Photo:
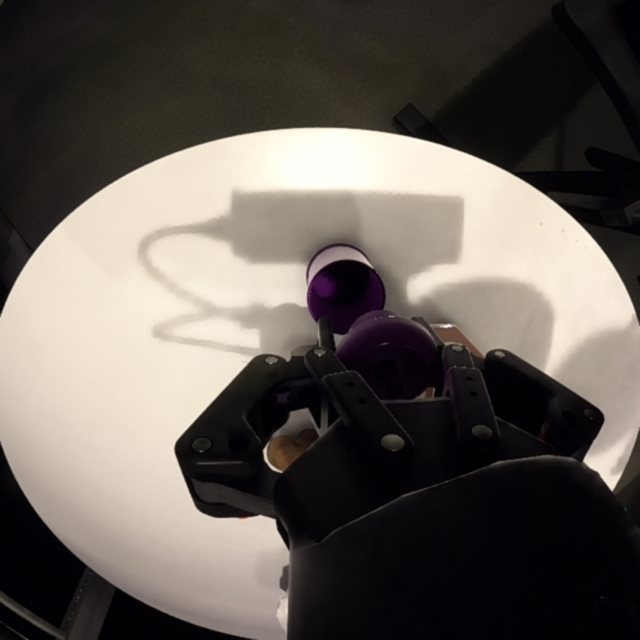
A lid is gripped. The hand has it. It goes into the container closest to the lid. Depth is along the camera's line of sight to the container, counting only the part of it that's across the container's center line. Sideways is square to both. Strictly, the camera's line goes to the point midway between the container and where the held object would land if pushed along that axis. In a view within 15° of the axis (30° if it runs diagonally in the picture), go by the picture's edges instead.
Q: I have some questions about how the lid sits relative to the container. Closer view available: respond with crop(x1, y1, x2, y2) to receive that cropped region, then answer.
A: crop(270, 240, 460, 430)
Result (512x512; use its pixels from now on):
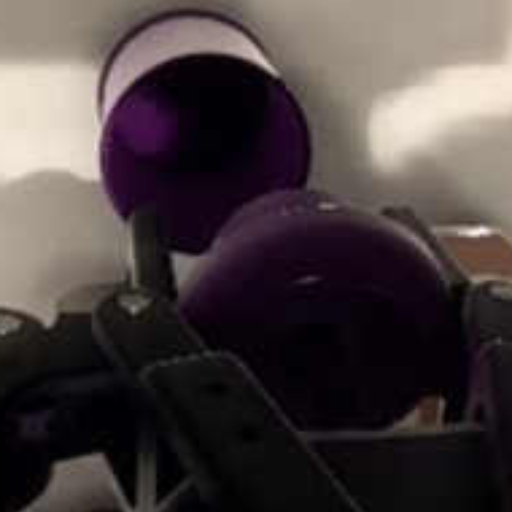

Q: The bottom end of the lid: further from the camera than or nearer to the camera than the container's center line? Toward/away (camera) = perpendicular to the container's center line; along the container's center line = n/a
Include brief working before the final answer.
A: Leading end at [292, 258], container at [206, 158]
Gap along the axis ≈ 26.3 mm
Pushed straight in, it lands at [269, 206]
Its miss has a component of 66.9 px further from the camera
Scale that way ≈ 4.67 px/mm
Offset = 66.9 / 4.67 = 14.3 mm
Answer: further

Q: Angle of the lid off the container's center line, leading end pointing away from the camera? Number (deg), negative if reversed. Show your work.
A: If it were straight, the lid would be seen about 26° from end-on
It's seen about 38° from end-on
Its tail end leans 38 - 26 = 12° further from the camera, so its leading end points nearer to the camera
Answer: -12

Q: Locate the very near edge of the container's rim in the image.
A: [171, 66]

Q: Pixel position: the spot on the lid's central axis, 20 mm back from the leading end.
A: [311, 332]

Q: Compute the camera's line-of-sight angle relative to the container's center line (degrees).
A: 18°

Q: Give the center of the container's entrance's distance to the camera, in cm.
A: 17.8 cm
